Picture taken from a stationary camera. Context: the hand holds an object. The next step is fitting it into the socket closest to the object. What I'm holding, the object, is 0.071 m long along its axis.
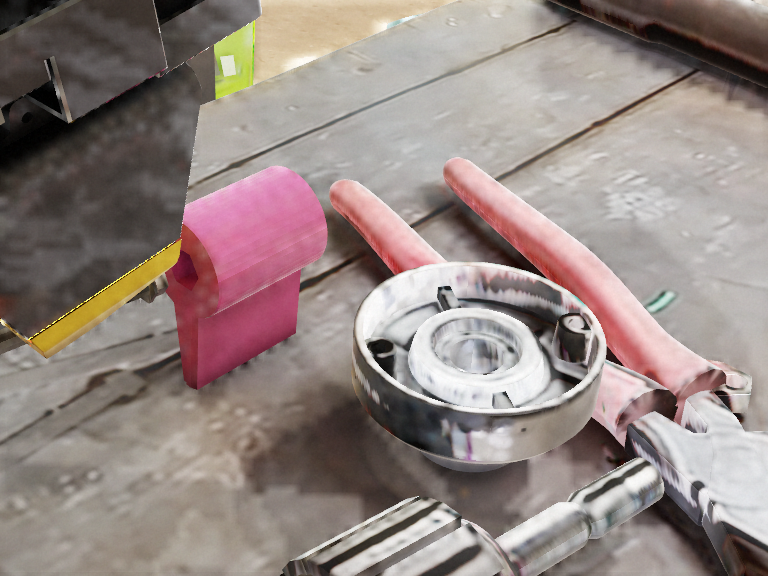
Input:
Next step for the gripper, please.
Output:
Swing the object's tail end 3.8° toward the bottom of the picture and 3.2° to the far side, pivoting on its leading end. Then slide it straight in.
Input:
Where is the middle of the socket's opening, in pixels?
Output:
[182, 268]
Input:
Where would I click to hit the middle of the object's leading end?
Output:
[159, 279]
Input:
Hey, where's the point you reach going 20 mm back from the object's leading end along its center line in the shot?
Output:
[86, 308]
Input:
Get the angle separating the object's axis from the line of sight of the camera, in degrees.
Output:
57.7
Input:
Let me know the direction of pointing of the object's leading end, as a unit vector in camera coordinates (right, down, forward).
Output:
[0.67, -0.32, 0.66]
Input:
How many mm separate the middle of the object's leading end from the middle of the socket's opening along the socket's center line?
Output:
6.6 mm
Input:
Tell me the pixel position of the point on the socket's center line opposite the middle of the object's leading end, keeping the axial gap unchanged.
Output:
[160, 279]
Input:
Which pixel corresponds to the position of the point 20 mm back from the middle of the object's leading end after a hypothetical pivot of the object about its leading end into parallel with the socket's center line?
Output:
[87, 314]
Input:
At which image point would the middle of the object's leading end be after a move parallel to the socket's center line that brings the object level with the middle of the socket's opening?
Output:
[181, 268]
